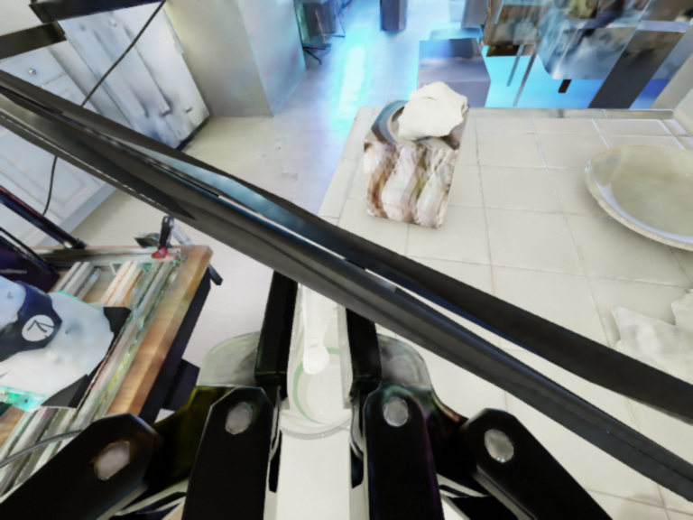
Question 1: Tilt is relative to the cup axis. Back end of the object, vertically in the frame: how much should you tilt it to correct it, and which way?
2°, up
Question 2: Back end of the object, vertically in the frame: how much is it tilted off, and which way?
2°, down
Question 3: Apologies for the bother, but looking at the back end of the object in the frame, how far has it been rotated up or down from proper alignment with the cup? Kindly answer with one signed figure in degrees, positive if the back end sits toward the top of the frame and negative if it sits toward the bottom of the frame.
-2°
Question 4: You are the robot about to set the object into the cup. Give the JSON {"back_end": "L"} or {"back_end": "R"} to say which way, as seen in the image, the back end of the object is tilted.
{"back_end": "R"}
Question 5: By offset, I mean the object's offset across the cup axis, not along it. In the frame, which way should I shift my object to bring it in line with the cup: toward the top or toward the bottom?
top
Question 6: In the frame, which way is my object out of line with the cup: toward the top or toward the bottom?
bottom
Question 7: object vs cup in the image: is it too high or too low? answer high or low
low
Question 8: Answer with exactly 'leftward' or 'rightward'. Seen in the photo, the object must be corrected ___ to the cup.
rightward
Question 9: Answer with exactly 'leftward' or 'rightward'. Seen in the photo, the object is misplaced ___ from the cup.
leftward
